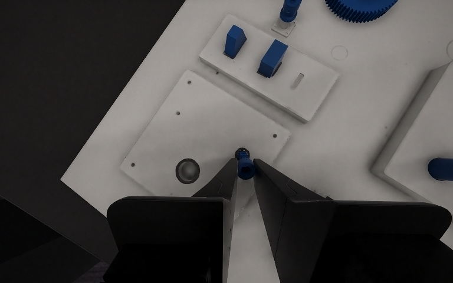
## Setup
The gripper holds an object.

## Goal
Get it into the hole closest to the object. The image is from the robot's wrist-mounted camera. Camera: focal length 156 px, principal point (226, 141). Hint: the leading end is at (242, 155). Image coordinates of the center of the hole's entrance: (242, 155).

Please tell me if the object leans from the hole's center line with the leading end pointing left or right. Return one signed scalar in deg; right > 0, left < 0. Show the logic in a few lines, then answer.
Leading end at (242, 155)
20 mm back along its center line: (244, 165)
If it were straight, that would be at (243, 155)
The difference has a component of 1.6 px right
At about 1.43 px/mm, that's 1.6 / 1.43 = 1.1 mm
Its tail end leans asin(1.1 / 20) = 3° that way, so its leading end points left
=> -3
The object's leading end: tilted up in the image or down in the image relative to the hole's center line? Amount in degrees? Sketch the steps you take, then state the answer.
Leading end at (242, 155)
20 mm back along its center line: (244, 165)
If it were straight, that would be at (243, 155)
The difference has a component of 10.3 px down in the image
At about 1.43 px/mm, that's 10.3 / 1.43 = 7.2 mm
Its tail end leans asin(7.2 / 20) = 21° that way, so its leading end points up in the image
=> 21° up
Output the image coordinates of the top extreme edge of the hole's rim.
(242, 150)
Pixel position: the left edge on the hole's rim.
(237, 155)
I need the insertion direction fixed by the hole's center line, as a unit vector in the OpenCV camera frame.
[0.08, 0.09, 0.99]
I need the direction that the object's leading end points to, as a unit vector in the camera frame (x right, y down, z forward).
[0.02, -0.27, 0.96]
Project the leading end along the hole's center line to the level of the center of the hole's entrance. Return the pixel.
(242, 155)
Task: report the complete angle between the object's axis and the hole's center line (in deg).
21
